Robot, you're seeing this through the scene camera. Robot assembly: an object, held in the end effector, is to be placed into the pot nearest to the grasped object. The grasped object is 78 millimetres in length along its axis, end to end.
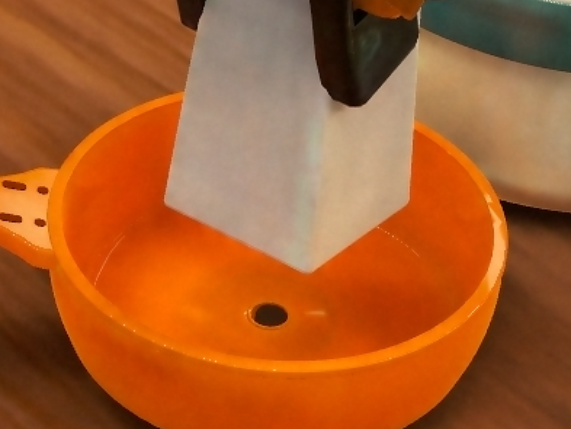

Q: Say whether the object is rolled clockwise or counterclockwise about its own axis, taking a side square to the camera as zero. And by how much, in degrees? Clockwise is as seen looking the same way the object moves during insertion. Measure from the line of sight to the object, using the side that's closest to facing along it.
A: clockwise, 32 deg
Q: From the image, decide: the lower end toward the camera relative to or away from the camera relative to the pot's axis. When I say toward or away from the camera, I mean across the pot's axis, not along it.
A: toward
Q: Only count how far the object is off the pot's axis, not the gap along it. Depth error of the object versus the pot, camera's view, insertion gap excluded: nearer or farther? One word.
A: nearer
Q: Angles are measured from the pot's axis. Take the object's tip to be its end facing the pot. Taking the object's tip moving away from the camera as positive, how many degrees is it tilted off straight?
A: -5°
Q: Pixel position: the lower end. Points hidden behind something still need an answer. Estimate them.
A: (286, 206)
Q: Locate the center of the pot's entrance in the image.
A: (277, 219)
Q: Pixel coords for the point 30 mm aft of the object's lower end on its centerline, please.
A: (304, 72)
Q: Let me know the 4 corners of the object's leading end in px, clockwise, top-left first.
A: (160, 205), (266, 138), (411, 206), (308, 278)
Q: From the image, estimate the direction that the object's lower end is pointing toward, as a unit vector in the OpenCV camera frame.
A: [-0.10, 0.85, 0.52]
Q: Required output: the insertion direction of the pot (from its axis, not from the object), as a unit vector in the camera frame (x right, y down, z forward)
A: [-0.05, 0.81, 0.59]
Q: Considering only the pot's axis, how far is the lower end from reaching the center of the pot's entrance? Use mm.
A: 4.7 mm
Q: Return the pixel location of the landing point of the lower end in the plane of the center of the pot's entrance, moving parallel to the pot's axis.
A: (285, 225)
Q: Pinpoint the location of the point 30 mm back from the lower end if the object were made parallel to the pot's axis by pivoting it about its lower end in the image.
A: (297, 79)
